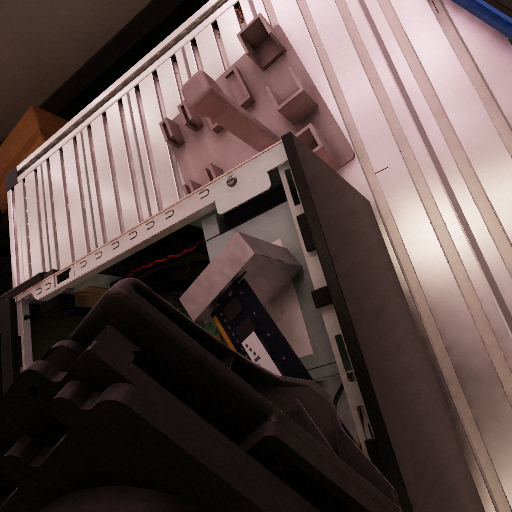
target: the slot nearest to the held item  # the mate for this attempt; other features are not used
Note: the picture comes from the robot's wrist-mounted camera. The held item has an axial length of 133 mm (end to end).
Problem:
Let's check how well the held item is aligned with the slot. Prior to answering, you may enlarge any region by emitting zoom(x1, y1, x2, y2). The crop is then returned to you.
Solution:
zoom(140, 240, 310, 410)
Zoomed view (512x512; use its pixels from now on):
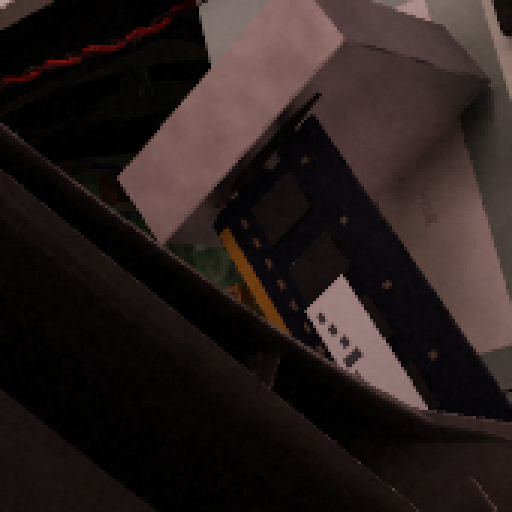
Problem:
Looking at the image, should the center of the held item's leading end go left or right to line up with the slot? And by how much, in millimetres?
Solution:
right, 2.8 mm
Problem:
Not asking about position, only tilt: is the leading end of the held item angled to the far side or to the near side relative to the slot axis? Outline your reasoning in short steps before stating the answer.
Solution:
If it were straight, the held item would be seen about 64° from end-on
It's seen about 60° from end-on
Its rear end leans 64 - 60 = 4° to the near side, so its leading end points to the far side
So: far side
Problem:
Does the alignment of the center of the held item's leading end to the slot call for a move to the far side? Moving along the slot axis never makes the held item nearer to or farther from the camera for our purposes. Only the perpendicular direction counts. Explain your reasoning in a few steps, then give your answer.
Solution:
Leading end at (261, 169), slot at (267, 151)
Gap along the axis ≈ 1.4 mm
Pushed straight in, it lands at (258, 164)
Its miss has a component of 5.2 px to the far side
Scale that way ≈ 2.4 px/mm
Offset = 5.2 / 2.4 = 2.2 mm
So: no
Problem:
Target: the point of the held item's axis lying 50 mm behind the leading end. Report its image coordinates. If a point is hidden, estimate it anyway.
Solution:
(400, 391)
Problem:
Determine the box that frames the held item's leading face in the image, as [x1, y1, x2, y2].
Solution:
[210, 114, 315, 223]
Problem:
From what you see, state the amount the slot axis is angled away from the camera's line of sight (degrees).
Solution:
63 degrees
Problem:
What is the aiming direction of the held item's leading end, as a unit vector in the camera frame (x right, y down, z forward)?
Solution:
[-0.50, -0.68, 0.53]
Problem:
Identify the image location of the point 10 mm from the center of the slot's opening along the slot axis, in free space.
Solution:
(295, 191)
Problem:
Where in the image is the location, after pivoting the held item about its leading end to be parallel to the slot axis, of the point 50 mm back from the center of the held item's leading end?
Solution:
(415, 387)
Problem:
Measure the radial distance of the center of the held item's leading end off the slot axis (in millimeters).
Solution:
3.5 mm
